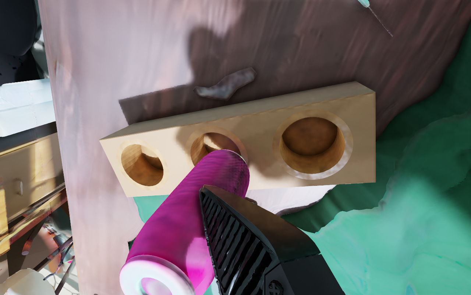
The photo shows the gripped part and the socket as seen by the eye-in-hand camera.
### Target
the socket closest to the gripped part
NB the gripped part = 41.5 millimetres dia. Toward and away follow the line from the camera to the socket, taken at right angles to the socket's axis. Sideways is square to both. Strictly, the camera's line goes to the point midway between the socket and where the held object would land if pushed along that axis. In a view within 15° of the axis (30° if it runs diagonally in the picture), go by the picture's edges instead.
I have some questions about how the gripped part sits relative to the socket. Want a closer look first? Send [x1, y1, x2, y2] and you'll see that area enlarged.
[70, 65, 300, 295]
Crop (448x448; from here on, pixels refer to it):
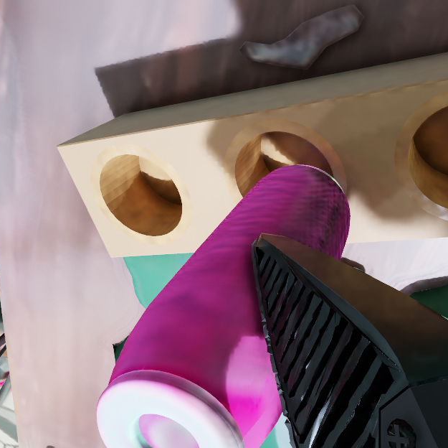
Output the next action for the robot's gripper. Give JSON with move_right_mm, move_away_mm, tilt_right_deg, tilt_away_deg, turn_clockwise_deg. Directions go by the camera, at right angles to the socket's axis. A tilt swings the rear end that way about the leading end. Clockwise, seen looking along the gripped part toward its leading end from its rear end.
{"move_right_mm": -13.0, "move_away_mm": -1.8, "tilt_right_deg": 1, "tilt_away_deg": 5, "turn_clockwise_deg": 0}
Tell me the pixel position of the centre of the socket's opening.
(283, 180)
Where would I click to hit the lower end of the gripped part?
(304, 205)
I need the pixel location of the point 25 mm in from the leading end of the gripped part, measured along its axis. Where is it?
(286, 235)
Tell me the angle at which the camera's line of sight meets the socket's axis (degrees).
33 degrees
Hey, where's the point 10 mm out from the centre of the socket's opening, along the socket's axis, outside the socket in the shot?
(275, 191)
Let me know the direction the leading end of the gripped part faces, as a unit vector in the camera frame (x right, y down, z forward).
[0.22, -0.34, 0.92]
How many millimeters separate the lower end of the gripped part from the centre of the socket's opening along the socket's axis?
5 mm
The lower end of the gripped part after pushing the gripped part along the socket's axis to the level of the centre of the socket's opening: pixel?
(307, 200)
